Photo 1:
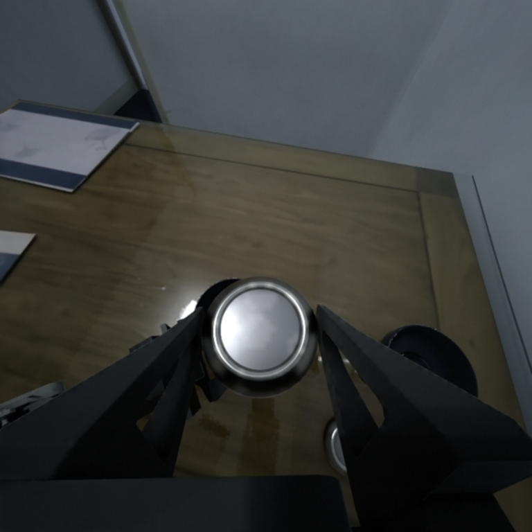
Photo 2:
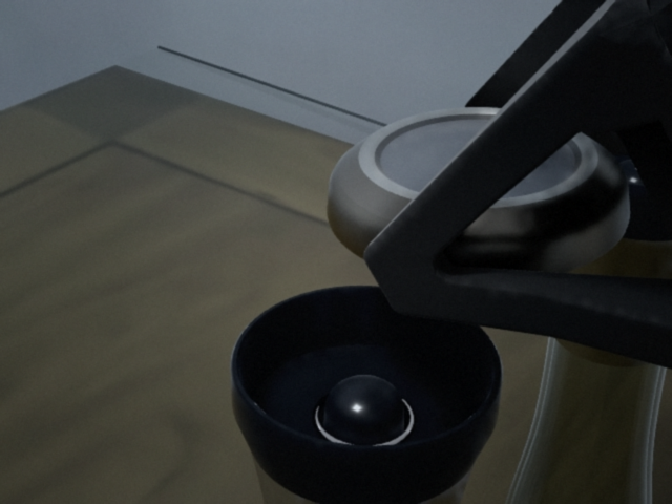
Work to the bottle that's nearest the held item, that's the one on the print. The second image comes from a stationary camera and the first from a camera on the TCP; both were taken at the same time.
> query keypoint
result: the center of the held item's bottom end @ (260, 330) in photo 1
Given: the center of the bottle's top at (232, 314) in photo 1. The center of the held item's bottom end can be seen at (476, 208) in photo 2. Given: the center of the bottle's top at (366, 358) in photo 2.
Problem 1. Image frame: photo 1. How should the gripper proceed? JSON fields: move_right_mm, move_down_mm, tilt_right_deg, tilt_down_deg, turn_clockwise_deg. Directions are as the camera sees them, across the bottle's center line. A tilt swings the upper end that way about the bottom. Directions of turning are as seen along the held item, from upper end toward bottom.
{"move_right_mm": -21.5, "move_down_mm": -15.7, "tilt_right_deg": 0, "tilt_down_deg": 4, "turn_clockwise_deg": 0}
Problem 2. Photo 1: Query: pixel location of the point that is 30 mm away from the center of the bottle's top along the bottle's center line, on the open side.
(225, 303)
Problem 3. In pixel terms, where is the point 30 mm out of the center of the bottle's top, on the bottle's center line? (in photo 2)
(371, 240)
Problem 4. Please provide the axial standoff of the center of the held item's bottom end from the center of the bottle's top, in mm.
30.4 mm
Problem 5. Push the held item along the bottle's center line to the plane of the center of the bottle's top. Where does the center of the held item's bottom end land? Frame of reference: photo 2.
(465, 324)
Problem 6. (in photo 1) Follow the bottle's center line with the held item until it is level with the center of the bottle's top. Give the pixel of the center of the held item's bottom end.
(260, 336)
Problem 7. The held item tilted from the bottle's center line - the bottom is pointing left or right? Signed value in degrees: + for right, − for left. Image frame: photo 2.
4
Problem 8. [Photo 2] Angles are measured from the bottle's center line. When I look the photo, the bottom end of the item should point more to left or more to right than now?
left
